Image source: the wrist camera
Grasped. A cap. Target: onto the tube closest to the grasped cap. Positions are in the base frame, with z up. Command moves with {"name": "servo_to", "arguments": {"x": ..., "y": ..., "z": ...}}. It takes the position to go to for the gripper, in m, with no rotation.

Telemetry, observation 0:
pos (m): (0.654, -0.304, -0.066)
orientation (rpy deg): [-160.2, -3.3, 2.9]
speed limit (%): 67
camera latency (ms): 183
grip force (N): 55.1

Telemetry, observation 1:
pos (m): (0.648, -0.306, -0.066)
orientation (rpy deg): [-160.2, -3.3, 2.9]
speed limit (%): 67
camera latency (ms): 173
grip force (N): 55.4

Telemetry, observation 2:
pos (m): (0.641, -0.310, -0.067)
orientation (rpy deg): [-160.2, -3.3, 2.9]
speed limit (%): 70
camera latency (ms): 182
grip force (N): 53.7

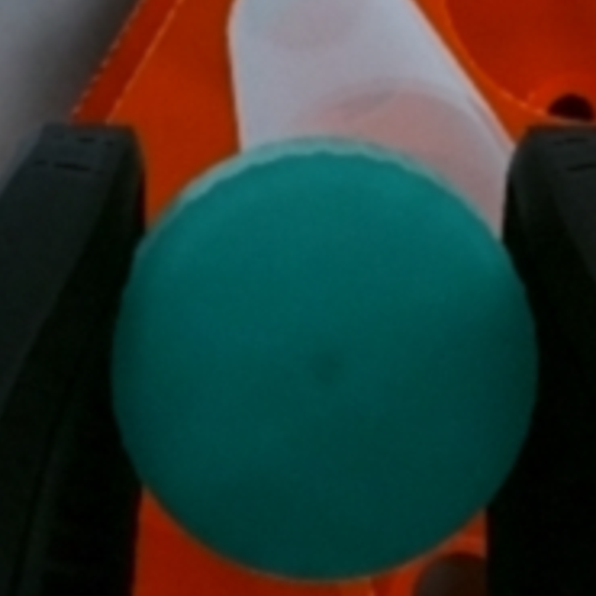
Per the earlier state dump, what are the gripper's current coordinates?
(0.641, -0.310, -0.067)
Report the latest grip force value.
53.7 N
